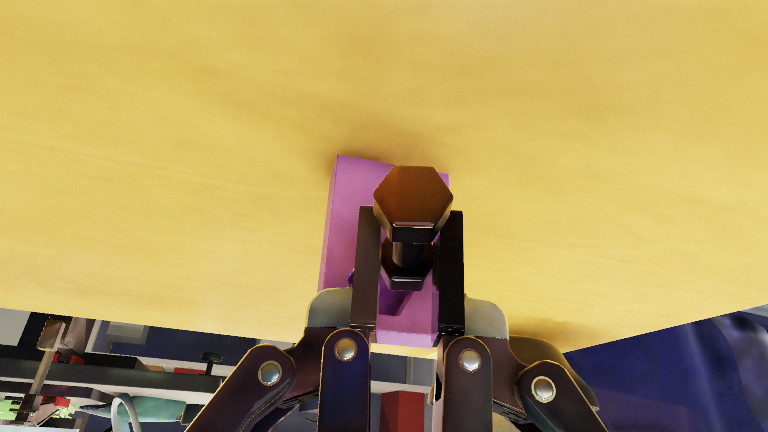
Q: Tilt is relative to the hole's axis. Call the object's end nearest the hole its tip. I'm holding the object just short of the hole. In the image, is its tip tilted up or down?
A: Down

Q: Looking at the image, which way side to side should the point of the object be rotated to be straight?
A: Left

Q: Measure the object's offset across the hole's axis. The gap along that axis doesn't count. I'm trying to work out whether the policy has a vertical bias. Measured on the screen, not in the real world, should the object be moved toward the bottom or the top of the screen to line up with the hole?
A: Bottom

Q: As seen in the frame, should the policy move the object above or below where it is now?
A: Below

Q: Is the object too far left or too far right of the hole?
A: right

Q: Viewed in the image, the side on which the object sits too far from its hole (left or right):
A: Right
